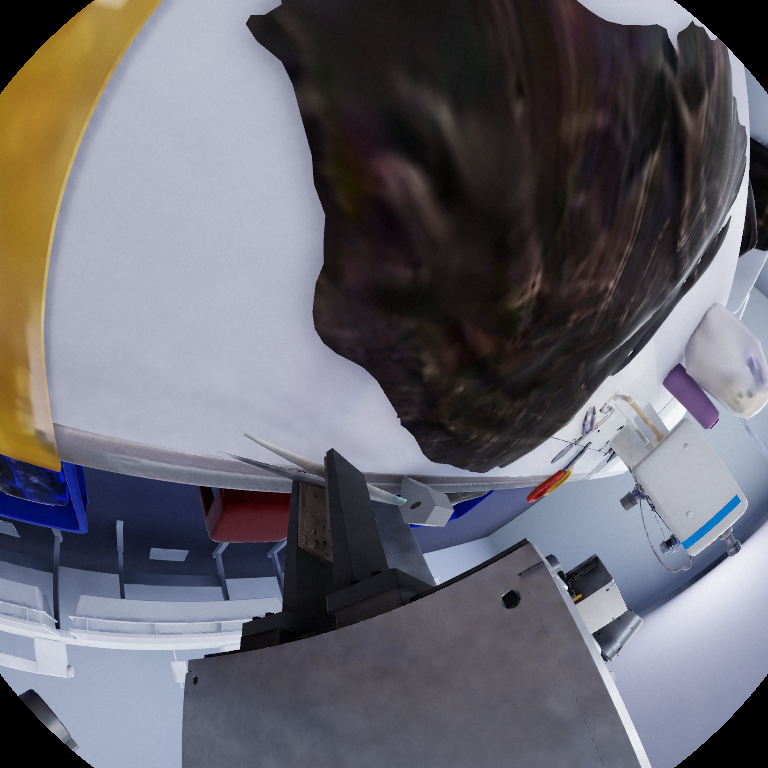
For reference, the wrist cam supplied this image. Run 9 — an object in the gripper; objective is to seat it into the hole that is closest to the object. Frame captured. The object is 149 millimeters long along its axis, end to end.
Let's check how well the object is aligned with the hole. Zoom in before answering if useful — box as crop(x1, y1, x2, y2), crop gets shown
crop(340, 460, 440, 560)
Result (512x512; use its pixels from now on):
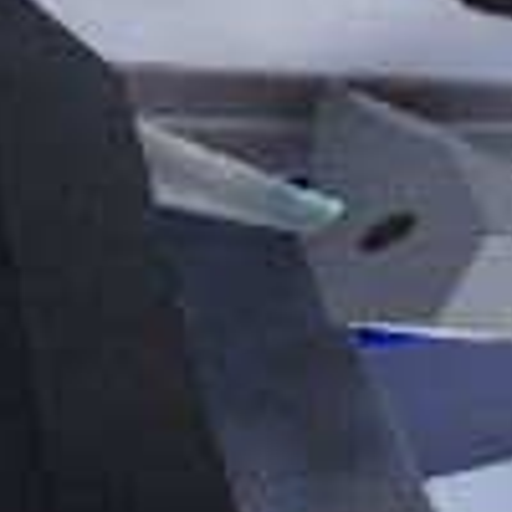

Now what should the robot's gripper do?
Swing the object's tail end 2° further from the camera, pivoting on its leading end. Move the object 4.8 mm further from the camera. Then slide it straight in.
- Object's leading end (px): (321, 218)
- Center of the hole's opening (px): (388, 232)
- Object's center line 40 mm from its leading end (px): (177, 176)
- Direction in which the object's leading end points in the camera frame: [0.48, 0.43, 0.77]
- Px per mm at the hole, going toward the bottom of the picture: 6.3
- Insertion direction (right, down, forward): [0.51, 0.42, 0.75]
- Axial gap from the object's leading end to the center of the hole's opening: 31.0 mm
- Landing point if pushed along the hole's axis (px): (414, 241)
